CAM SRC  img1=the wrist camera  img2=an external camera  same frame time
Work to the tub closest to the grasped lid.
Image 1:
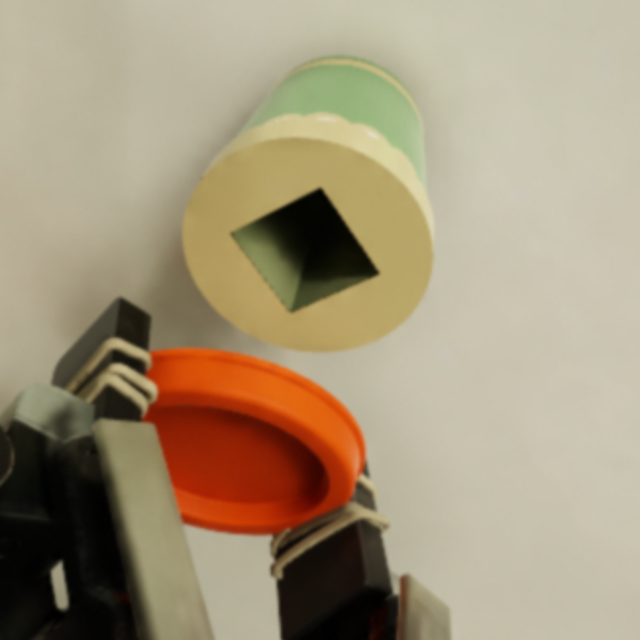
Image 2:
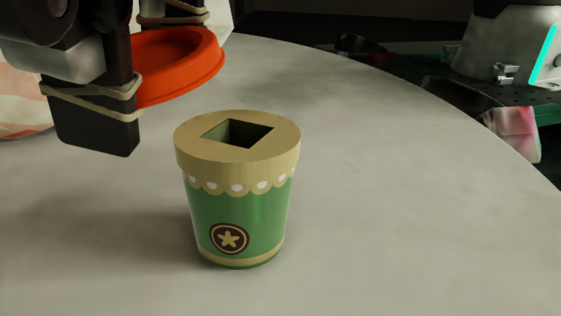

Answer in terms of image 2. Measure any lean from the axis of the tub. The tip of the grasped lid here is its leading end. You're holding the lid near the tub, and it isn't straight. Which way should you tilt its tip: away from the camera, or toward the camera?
toward

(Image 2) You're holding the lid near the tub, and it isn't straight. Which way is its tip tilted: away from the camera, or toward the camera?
away

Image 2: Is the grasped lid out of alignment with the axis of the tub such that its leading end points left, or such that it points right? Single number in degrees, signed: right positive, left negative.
12

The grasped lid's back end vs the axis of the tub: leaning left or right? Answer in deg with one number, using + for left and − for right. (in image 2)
12

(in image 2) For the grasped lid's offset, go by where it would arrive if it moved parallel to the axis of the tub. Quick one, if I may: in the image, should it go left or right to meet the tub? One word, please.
right

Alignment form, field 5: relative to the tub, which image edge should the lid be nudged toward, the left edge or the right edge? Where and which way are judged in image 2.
Right edge
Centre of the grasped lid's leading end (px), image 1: [225, 435]
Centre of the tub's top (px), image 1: [304, 253]
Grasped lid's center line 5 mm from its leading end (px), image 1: [219, 458]
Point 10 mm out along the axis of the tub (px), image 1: [295, 284]
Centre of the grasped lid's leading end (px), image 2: [148, 73]
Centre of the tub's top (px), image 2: [237, 132]
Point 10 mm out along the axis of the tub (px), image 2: [237, 106]
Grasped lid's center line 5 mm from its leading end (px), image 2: [142, 59]
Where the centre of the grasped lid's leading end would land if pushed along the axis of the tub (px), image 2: [156, 135]
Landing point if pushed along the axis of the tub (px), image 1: [250, 359]

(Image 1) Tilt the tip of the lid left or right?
Right

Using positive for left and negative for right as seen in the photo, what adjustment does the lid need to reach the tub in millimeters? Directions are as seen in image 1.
-3.7 mm

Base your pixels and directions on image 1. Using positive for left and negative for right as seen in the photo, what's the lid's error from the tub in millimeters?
+3.7 mm
